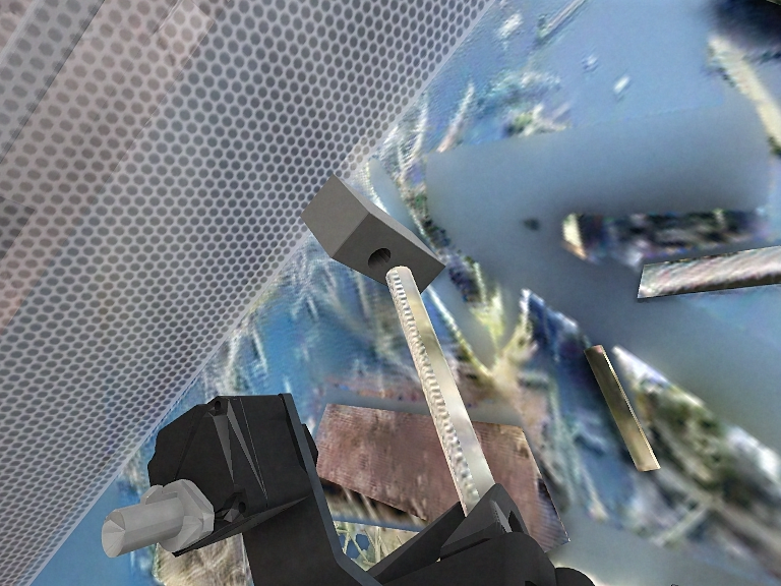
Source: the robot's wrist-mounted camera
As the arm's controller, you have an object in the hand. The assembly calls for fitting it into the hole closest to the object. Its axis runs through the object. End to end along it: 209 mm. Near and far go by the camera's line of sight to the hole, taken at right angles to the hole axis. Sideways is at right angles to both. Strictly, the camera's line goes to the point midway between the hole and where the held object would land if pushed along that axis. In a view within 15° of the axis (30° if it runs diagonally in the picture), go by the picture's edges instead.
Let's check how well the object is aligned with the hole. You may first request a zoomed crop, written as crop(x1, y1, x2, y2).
crop(360, 230, 510, 380)
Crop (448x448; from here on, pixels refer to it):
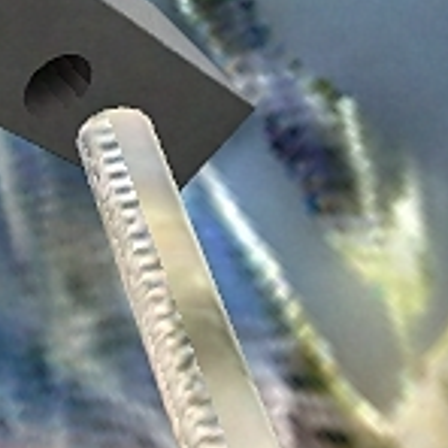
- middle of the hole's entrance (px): (58, 86)
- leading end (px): (114, 134)
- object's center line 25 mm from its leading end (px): (143, 214)
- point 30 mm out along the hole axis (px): (122, 162)
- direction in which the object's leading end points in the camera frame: [-0.24, -0.72, 0.65]
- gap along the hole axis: 23.5 mm
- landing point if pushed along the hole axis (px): (64, 76)
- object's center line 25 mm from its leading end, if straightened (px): (173, 203)
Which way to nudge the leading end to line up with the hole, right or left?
left
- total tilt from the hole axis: 17 degrees
